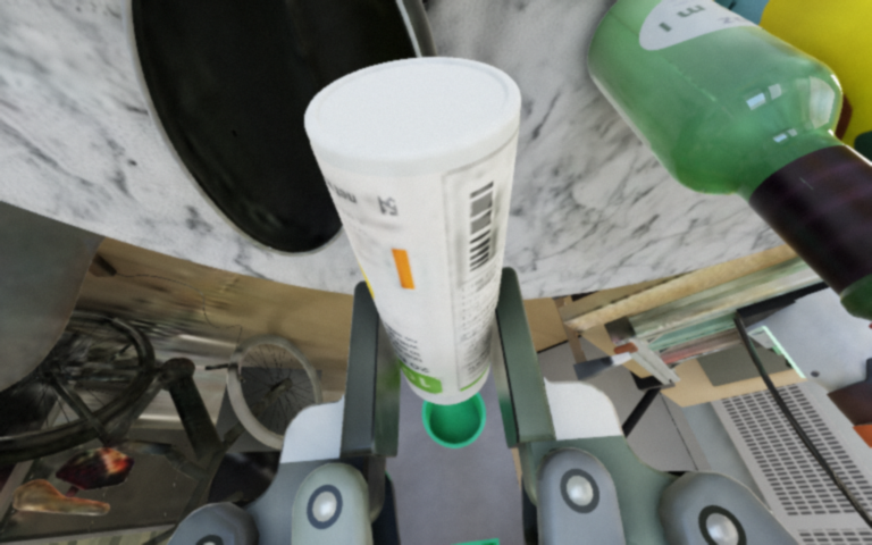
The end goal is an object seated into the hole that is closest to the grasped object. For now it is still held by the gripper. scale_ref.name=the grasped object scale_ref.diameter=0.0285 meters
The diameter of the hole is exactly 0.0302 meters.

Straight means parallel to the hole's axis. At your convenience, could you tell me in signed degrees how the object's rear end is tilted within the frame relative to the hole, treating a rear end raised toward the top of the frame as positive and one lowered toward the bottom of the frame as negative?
+3.8°
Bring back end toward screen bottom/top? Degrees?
Toward screen bottom, 3.8°
